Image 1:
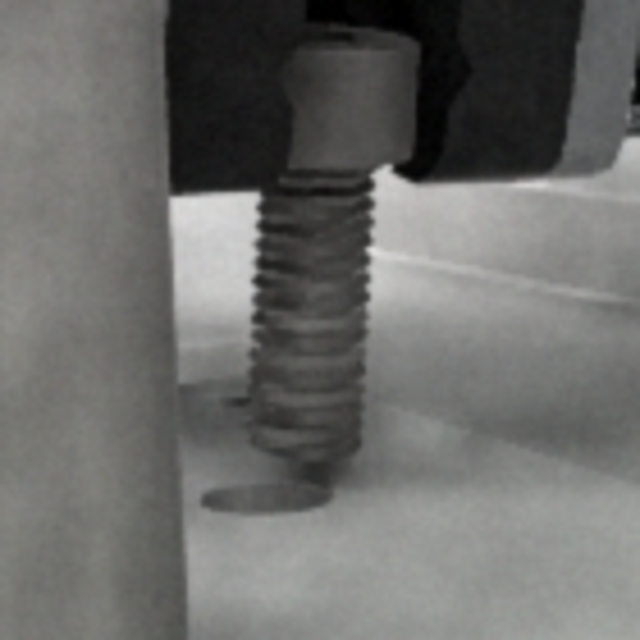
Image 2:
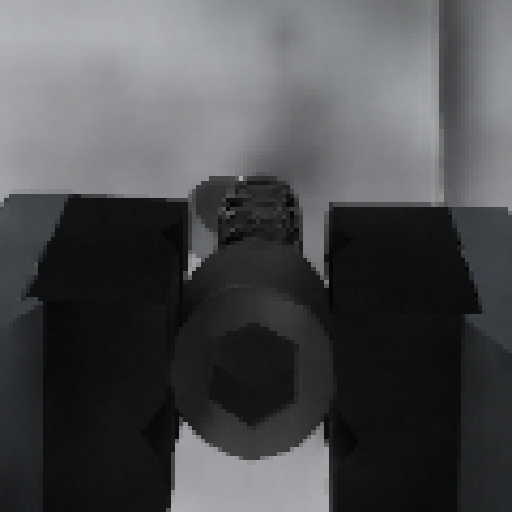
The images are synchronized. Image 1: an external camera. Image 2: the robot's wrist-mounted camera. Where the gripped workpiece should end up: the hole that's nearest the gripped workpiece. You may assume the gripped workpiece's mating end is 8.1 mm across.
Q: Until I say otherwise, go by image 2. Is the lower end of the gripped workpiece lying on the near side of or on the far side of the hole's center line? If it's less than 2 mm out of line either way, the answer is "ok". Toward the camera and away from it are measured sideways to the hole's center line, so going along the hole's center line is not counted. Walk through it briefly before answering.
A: Image 2: leading end at (260, 213), hole at (225, 221)
Image 1: leading end at (302, 441), hole at (265, 496)
Let g be the gap along the axis, d the offset away from image 2's camera, and s the offset to the right in image 2
s ≈ 3.4 mm
In image 2 it looks -1.8 mm out along the axis: 0.28 g + 0.96 d - 0.05 s = -1.8
In image 1 it looks 3.6 mm out along the axis: 0.97 g - 0.24 d + 0.05 s = 3.6
Solving: g = 2.9 mm, d = -2.5 mm
Answer: Near side
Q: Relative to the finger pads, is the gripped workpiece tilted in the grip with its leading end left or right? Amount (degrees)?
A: 0 deg
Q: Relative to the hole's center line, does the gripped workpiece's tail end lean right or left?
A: Right
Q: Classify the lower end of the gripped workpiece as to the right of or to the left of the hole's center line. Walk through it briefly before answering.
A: Leading end at (260, 213), hole at (225, 221)
Gap along the axis ≈ 2.9 mm
Pushed straight in, it lands at (262, 205)
Its miss has a component of 32.3 px right
Scale that way ≈ 9.54 px/mm
Offset = 32.3 / 9.54 = 3.4 mm
Answer: Right
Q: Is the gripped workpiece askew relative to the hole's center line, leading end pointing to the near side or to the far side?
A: Near side
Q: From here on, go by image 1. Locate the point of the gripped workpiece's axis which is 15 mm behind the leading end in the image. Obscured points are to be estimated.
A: (313, 229)
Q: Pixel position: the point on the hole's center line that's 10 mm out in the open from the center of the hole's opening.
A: (259, 350)
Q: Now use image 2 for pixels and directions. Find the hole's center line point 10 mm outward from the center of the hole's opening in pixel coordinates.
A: (215, 252)
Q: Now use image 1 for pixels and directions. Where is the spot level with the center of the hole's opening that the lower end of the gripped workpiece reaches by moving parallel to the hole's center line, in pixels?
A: (304, 483)
